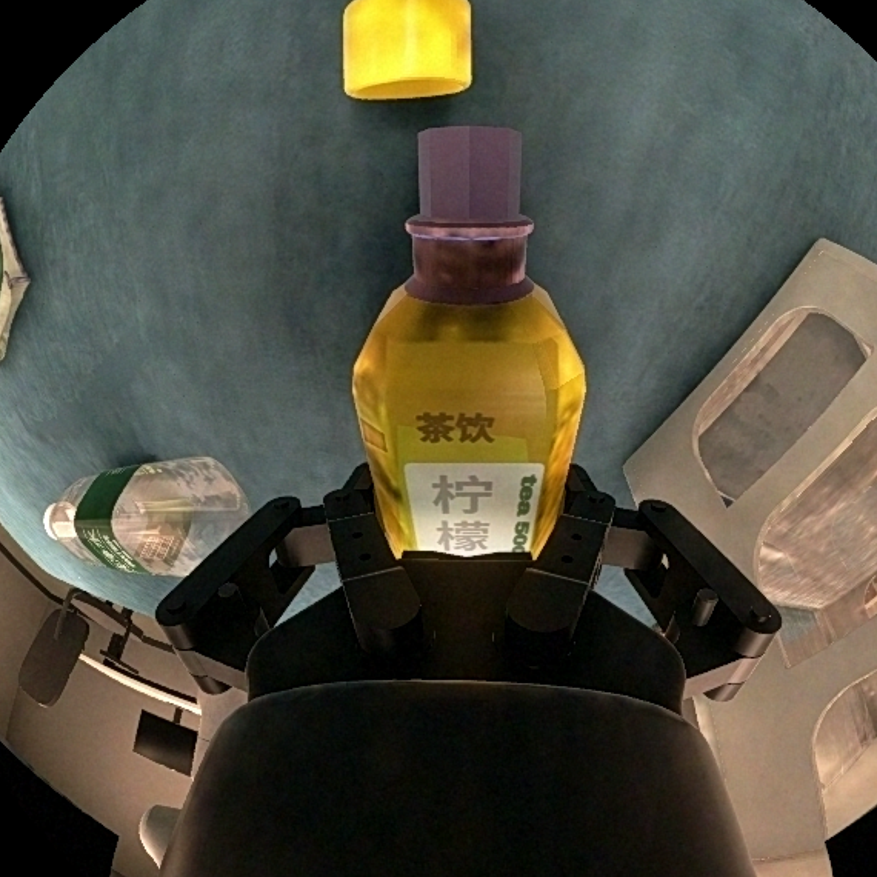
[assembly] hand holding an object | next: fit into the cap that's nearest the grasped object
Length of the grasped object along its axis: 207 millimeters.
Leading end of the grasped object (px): x=469, y=130
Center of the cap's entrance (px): x=407, y=90
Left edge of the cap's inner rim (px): x=353, y=96
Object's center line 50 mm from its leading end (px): x=469, y=313
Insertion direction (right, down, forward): [0.00, -0.71, -0.70]
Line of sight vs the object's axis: 85 degrees
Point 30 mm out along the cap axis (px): x=411, y=200
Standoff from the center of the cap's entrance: 11.9 mm
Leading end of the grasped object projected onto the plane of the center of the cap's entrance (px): x=470, y=86
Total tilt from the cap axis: 1 degree
